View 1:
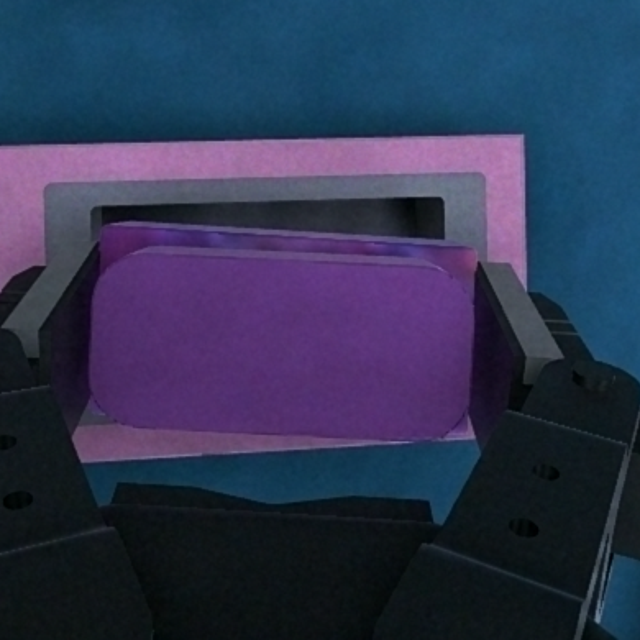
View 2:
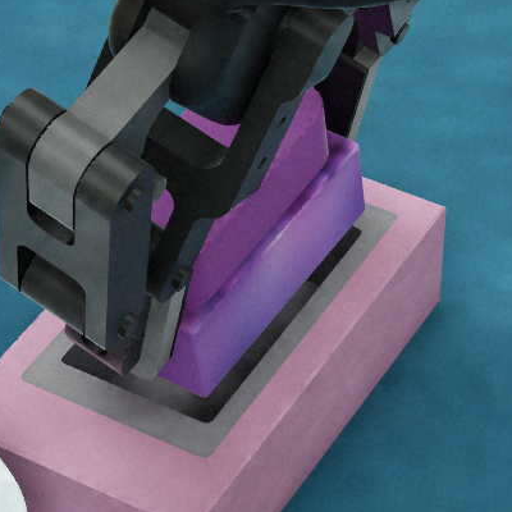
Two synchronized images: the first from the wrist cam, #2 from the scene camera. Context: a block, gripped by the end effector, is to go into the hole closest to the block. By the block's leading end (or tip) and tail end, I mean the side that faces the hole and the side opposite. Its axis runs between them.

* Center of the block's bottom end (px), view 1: (286, 313)
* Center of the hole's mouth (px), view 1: (273, 296)
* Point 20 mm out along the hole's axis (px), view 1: (284, 315)
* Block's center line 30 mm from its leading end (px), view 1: (285, 340)
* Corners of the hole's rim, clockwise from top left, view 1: (90, 206), (444, 195), (447, 382), (95, 401)
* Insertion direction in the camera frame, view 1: [-0.11, -0.02, 0.99]
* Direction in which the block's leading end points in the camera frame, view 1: [0.00, 0.02, 1.00]
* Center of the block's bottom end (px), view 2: (230, 276)
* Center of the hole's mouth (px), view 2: (216, 294)
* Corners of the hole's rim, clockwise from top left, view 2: (223, 177), (365, 231), (208, 425), (58, 361)
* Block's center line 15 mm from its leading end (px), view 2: (223, 228)
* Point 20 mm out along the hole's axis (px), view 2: (215, 225)
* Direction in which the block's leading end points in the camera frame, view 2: [0.11, 0.68, 0.73]
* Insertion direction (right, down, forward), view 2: [0.01, 0.73, 0.68]
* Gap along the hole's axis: 0.48 cm
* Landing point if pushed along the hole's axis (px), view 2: (230, 292)
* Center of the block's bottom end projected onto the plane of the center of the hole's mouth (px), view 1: (283, 308)

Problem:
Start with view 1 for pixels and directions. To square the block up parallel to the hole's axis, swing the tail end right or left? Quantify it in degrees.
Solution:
Right, 7°

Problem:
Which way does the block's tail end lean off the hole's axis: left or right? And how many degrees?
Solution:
Left, 7°

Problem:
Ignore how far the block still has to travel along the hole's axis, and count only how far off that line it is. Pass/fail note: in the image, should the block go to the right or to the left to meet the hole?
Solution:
To the left

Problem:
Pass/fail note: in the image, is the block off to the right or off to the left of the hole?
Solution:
Off to the right

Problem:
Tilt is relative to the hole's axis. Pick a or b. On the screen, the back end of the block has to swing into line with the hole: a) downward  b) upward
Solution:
a

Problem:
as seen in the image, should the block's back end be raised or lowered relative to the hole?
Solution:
it should be lowered.

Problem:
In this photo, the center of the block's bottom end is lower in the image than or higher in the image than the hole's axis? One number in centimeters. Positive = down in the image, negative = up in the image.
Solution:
+0.24

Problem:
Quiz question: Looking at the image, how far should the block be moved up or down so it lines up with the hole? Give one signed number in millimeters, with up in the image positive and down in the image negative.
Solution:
+2.4 mm

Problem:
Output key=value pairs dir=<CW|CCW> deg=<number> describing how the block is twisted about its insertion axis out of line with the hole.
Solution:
dir=CW deg=5

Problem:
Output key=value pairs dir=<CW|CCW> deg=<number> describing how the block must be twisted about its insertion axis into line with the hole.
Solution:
dir=CCW deg=5
